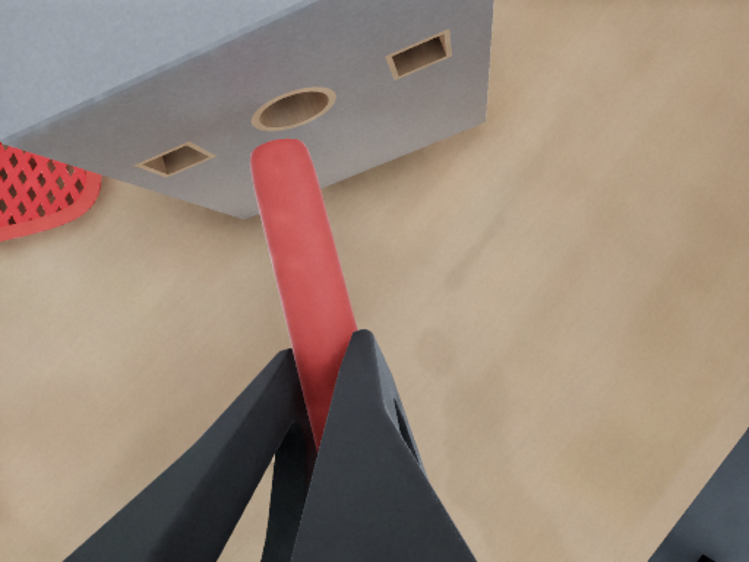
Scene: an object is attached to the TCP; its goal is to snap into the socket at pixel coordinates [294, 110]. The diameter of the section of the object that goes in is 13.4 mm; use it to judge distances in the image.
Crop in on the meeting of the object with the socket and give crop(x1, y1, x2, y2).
crop(30, 0, 450, 420)
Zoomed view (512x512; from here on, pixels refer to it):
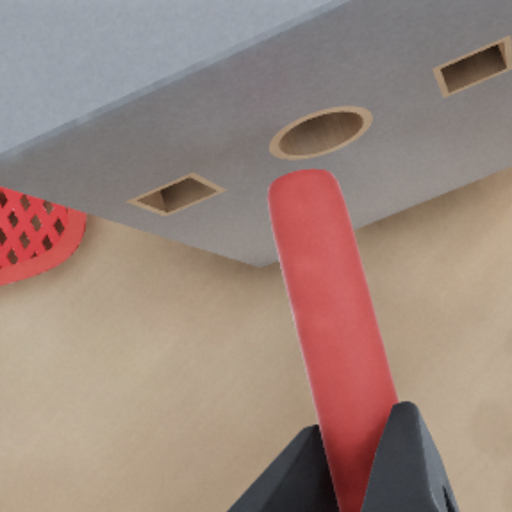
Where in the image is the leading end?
(300, 181)
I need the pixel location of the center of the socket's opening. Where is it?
(321, 134)
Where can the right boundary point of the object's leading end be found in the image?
(335, 172)
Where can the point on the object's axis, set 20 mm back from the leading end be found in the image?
(329, 293)
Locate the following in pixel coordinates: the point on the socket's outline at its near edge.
(316, 116)
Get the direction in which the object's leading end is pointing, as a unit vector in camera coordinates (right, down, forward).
[-0.25, -0.96, 0.09]
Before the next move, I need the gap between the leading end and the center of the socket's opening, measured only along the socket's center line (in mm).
10
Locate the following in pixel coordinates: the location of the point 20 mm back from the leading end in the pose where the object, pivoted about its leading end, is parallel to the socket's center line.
(339, 291)
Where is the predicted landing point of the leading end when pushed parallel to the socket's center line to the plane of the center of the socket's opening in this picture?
(280, 124)
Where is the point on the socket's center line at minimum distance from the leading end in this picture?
(339, 186)
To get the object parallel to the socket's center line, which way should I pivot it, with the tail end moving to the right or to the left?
right
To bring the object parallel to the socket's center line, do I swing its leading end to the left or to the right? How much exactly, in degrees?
5° left
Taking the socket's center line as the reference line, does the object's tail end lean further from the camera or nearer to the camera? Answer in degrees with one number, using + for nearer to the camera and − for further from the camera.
1
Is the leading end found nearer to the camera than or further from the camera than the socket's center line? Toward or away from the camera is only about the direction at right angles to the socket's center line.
nearer
